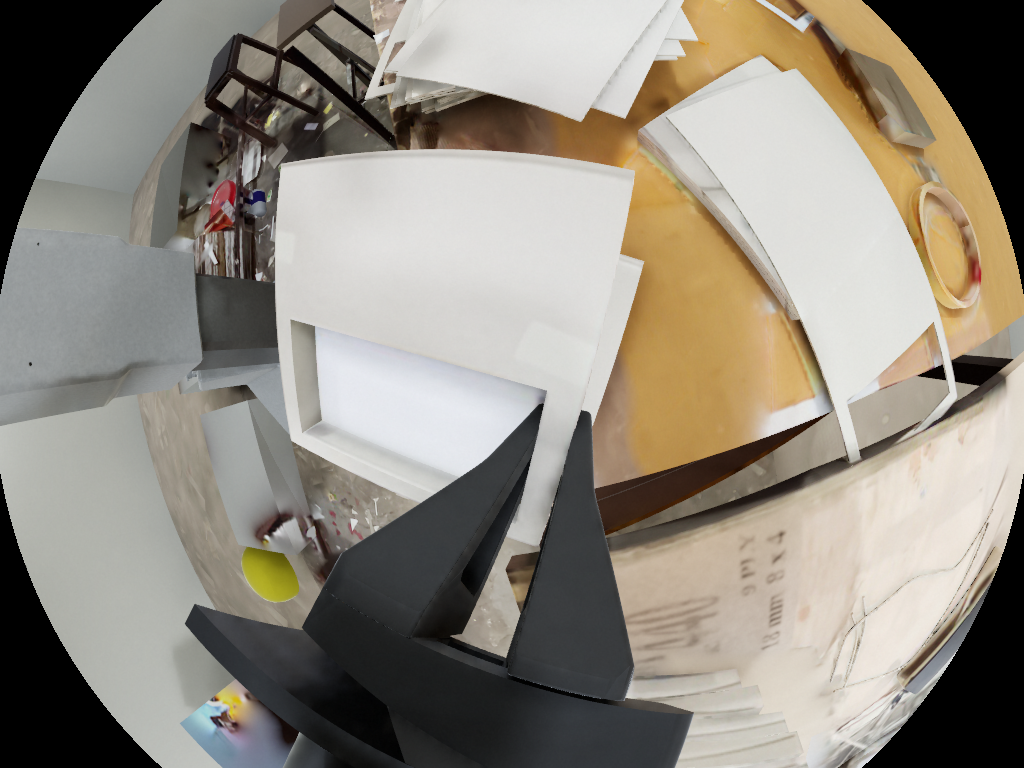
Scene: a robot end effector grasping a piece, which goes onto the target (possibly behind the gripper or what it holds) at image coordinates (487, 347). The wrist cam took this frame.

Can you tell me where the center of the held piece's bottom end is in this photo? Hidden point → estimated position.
[421, 333]
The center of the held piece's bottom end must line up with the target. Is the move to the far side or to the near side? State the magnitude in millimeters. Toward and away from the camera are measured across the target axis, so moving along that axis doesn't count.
7.6 mm to the near side
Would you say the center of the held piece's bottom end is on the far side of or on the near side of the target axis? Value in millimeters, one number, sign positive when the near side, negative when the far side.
-7.6
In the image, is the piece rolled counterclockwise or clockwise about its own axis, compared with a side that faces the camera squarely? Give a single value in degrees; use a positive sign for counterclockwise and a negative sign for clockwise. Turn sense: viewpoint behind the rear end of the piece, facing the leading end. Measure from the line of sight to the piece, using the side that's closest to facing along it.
-33
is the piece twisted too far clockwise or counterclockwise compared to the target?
counterclockwise
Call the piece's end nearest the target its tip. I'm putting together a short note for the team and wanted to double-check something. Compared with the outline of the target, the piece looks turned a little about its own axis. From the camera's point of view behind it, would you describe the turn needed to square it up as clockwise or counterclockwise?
Clockwise
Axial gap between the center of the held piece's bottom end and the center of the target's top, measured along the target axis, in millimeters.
51.5 mm
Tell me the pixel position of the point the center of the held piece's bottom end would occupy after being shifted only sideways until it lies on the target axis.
[440, 348]
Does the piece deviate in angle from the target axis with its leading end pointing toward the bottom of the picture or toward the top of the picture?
up
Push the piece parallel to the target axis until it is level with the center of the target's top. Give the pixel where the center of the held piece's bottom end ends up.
[472, 336]
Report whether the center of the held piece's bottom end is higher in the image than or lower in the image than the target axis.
higher
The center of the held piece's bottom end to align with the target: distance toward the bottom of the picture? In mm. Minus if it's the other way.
5.3
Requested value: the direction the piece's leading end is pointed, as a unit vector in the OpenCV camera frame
[0.30, -0.36, 0.88]
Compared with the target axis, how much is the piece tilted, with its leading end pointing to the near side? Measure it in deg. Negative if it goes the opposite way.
4
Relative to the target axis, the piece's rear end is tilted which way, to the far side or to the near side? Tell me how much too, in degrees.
4° to the far side
